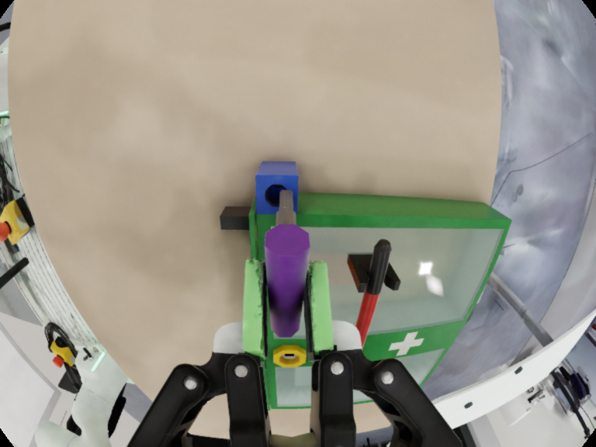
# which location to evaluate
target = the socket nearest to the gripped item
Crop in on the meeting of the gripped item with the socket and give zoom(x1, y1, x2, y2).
zoom(240, 140, 340, 240)
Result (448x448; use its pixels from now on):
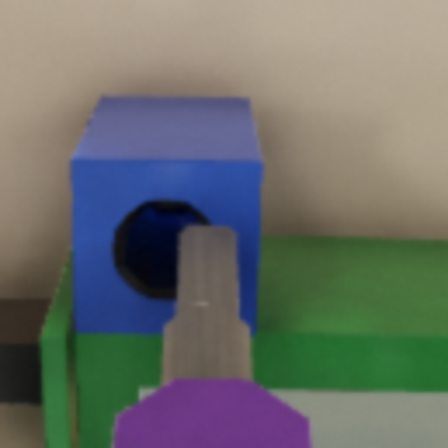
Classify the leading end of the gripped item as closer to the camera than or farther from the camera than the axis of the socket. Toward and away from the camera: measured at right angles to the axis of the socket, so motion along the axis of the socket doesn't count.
closer
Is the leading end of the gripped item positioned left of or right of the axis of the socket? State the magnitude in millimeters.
right, 6 mm
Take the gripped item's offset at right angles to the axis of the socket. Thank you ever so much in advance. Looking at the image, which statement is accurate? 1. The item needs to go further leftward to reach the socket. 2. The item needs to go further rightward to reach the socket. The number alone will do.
1
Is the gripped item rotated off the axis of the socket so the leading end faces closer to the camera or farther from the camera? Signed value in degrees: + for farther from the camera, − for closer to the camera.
-17
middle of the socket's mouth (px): [165, 250]
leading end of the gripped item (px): [207, 241]
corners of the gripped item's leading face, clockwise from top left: [183, 221], [232, 222], [231, 261], [183, 260]
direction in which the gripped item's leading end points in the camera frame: [-0.03, -0.67, 0.74]
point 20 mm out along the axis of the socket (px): [160, 299]
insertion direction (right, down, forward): [-0.05, -0.43, 0.90]
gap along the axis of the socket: 4 mm
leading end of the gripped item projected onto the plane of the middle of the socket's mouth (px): [207, 232]
